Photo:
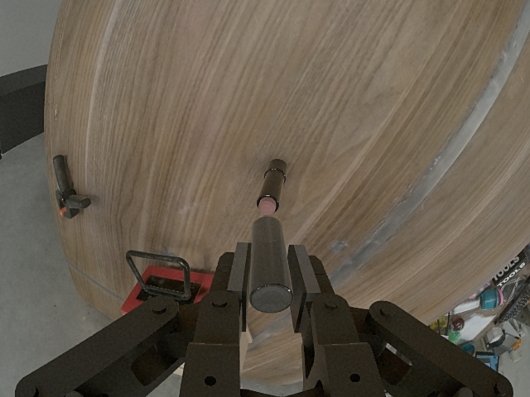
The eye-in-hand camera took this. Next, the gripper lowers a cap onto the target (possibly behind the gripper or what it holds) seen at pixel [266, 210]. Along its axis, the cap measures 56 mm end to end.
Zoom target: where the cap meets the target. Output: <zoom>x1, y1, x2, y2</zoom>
<zoom>230, 190, 340, 300</zoom>
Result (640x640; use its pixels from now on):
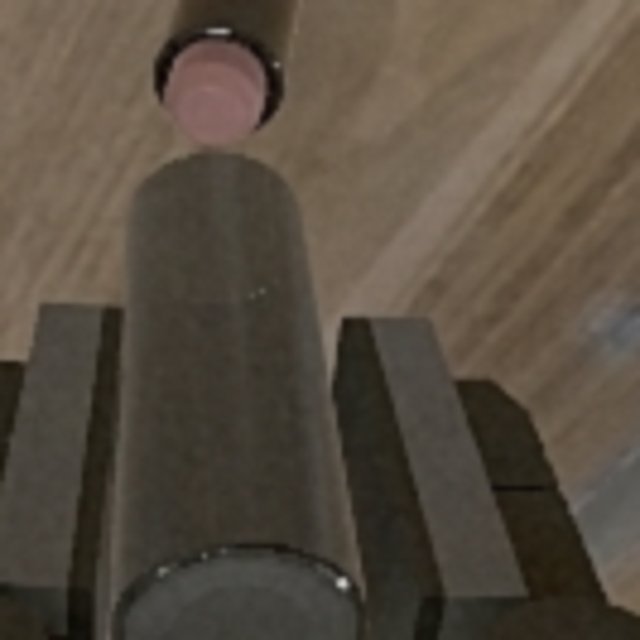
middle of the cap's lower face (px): (213, 230)
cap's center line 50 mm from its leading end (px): (235, 576)
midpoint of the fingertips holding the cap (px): (231, 453)
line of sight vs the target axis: 35.9 deg
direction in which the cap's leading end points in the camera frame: [-0.03, -0.39, 0.92]
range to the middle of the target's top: 15.8 cm
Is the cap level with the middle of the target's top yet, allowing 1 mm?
no
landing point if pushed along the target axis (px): (239, 122)
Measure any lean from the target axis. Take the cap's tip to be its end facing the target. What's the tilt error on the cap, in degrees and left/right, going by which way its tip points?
8.4° left
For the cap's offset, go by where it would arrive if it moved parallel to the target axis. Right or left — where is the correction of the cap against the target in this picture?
Left
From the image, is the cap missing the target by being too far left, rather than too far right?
No
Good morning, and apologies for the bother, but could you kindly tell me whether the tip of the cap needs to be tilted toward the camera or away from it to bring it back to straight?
Toward
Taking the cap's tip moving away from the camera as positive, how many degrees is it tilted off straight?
11.0°
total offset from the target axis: 3.5 mm
